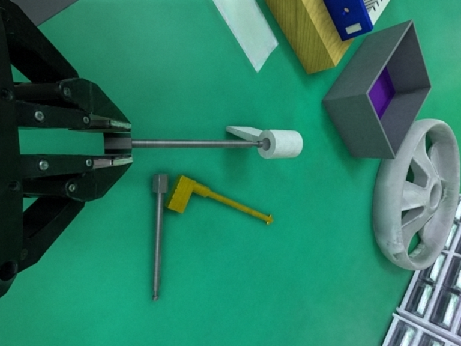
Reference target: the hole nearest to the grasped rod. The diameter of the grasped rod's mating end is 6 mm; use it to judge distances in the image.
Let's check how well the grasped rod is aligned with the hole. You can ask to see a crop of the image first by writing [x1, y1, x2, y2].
[190, 100, 290, 200]
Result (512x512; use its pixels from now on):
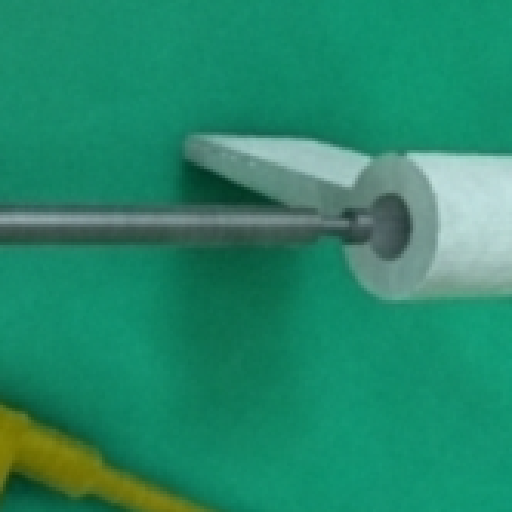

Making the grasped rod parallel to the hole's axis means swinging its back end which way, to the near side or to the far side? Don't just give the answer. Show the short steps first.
If it were straight, the grasped rod would be seen about 49° from end-on
It's seen about 56° from end-on
Its back end leans 56 - 49 = 7° to the far side, so its leading end points to the near side
So: Near side

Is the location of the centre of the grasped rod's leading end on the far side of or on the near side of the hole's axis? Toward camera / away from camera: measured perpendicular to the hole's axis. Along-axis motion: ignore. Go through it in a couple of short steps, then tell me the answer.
Leading end at (366, 226), hole at (388, 226)
Gap along the axis ≈ 6.3 mm
Pushed straight in, it lands at (396, 226)
Its miss has a component of 7.1 px to the near side
Scale that way ≈ 4.08 px/mm
Offset = 7.1 / 4.08 = 1.7 mm
So: Near side
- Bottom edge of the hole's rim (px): (388, 261)
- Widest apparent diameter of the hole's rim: 68 px
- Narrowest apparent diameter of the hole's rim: 45 px
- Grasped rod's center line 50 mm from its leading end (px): (76, 225)
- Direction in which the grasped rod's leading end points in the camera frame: [0.89, -0.05, 0.45]
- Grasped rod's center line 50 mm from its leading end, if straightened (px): (94, 227)
